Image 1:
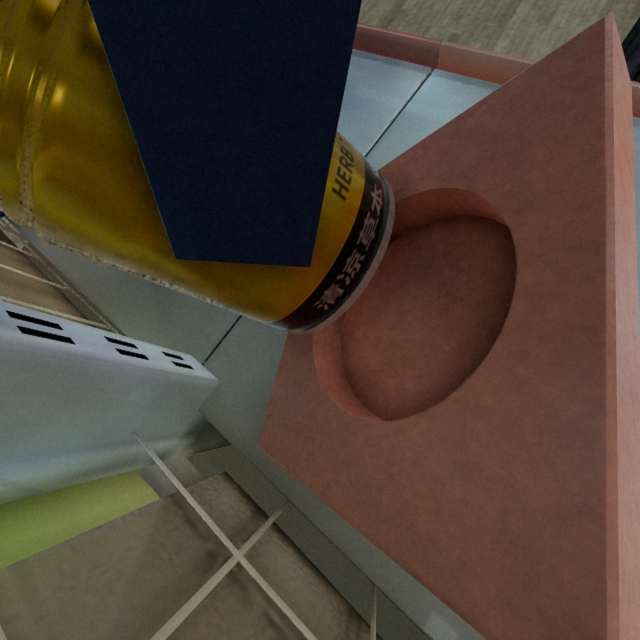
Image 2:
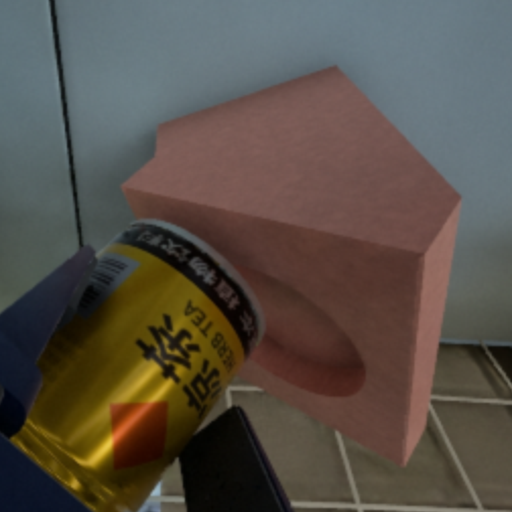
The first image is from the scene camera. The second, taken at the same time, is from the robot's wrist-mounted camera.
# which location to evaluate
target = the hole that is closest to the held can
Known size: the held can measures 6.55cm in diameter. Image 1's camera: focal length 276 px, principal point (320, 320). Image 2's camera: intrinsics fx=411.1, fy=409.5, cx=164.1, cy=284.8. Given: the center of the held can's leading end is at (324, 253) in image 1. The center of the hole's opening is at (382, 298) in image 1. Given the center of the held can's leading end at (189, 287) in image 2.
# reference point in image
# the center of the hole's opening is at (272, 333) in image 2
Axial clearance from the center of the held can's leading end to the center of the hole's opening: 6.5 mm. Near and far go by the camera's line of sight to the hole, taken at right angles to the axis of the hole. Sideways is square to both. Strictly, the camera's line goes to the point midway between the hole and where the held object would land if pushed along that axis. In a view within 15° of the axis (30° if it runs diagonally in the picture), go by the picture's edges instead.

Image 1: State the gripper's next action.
Move the held can 3 mm down in the image and 34 mm closer to the camera. Then guide it straight in.
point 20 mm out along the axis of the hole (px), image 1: (329, 269)
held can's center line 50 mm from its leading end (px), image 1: (189, 170)
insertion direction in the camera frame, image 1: [0.79, 0.32, 0.52]
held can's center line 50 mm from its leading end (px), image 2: (99, 389)
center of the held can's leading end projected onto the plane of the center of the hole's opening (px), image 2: (200, 275)
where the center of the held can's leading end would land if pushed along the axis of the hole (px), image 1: (336, 261)

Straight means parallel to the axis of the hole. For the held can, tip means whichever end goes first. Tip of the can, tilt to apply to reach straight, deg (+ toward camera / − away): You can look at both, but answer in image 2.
2°

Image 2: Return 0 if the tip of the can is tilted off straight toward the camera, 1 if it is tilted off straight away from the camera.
1
